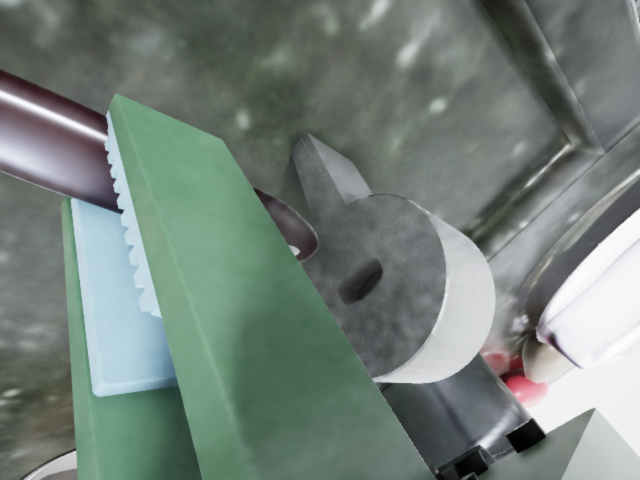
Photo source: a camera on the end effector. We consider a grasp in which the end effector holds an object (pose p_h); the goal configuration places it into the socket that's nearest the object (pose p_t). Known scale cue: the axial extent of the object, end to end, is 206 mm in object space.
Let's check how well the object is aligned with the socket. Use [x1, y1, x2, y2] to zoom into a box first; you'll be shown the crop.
[250, 200, 420, 370]
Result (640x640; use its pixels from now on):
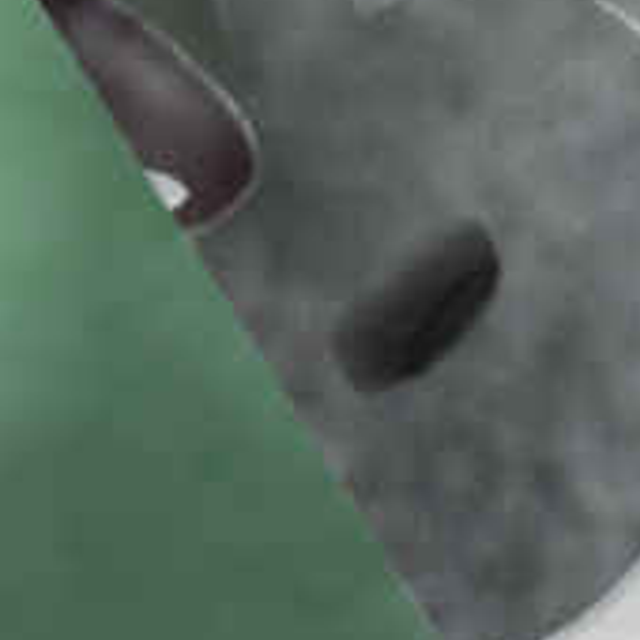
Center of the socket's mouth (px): (413, 305)
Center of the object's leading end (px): (233, 188)
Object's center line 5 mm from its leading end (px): (185, 168)
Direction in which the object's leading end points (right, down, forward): [0.74, 0.32, 0.59]
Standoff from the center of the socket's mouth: 19.8 mm
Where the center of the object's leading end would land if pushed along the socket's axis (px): (394, 246)

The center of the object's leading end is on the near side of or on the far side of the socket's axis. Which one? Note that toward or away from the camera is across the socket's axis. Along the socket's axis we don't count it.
Far side

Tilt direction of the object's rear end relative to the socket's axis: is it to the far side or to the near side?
Far side

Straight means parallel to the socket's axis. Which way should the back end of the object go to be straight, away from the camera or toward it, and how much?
Toward the camera, 4.5 degrees.

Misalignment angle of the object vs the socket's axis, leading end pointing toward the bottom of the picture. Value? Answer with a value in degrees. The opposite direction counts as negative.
2.1

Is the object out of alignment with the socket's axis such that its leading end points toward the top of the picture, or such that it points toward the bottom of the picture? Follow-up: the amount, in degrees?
Down, 2.1°
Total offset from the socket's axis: 6.0 mm
